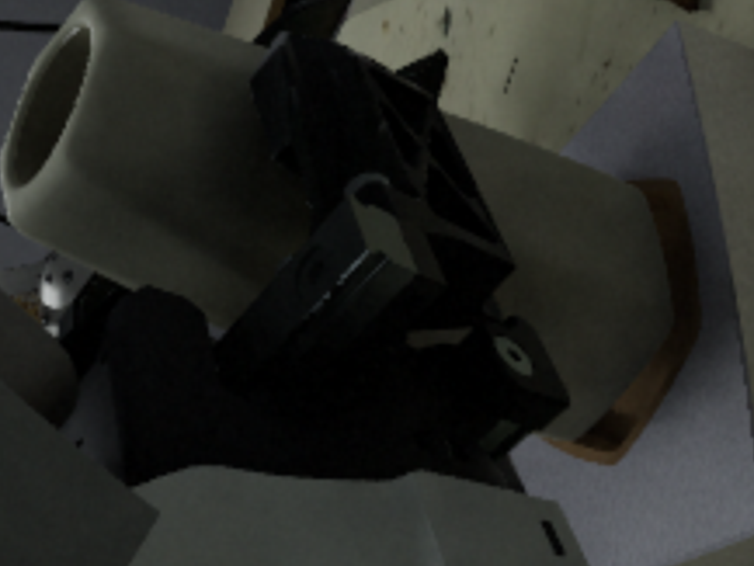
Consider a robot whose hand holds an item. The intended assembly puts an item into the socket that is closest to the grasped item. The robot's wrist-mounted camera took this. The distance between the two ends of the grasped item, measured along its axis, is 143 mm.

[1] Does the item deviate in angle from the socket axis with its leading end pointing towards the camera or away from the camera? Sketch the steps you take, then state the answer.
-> If it were straight, the item would be seen about 61° from end-on
It's seen about 40° from end-on
Its back end leans 61 - 40 = 21° towards the camera, so its leading end points away from the camera
=> away

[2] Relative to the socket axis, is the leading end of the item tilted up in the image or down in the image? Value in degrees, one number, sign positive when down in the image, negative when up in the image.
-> 4
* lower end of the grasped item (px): (557, 305)
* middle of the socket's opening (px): (605, 317)
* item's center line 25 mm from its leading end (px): (496, 284)
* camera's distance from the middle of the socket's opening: 24.8 cm
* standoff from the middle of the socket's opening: 14.9 mm
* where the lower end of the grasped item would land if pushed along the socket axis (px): (604, 316)
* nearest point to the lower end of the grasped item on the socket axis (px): (558, 306)
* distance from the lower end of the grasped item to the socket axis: 0.8 mm
